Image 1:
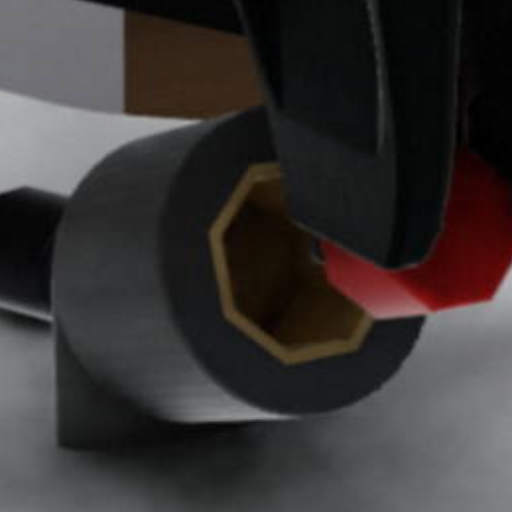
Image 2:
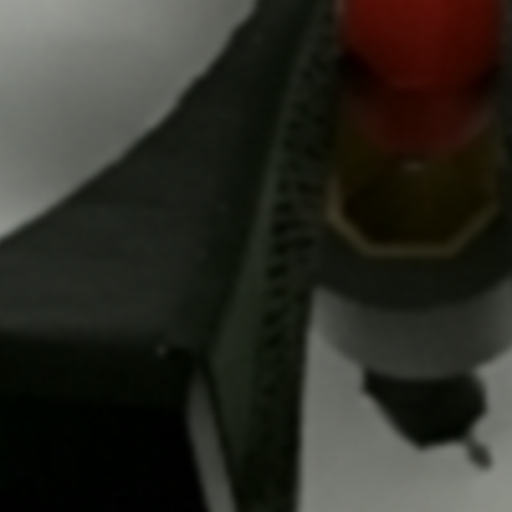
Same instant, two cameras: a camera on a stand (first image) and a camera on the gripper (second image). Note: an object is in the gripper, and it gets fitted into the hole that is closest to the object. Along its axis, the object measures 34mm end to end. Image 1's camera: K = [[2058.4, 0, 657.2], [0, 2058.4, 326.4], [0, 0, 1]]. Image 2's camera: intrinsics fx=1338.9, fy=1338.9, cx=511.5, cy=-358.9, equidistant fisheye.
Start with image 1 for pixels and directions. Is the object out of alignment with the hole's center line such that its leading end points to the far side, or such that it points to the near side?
Far side

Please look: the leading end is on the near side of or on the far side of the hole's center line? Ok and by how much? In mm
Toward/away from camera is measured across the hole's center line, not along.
0.4 mm to the near side
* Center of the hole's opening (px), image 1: [304, 259]
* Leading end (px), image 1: [310, 251]
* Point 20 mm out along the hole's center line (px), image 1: [397, 244]
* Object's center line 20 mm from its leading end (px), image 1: [389, 238]
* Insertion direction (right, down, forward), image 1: [-0.65, 0.05, 0.76]
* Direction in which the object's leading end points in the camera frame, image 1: [-0.57, 0.04, 0.82]
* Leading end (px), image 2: [412, 163]
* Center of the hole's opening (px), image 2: [409, 166]
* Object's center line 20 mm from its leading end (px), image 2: [420, 84]
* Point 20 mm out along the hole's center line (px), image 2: [398, 87]
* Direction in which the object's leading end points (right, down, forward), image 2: [-0.10, 0.74, 0.67]
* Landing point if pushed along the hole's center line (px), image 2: [413, 171]
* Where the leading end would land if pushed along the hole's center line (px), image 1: [300, 253]
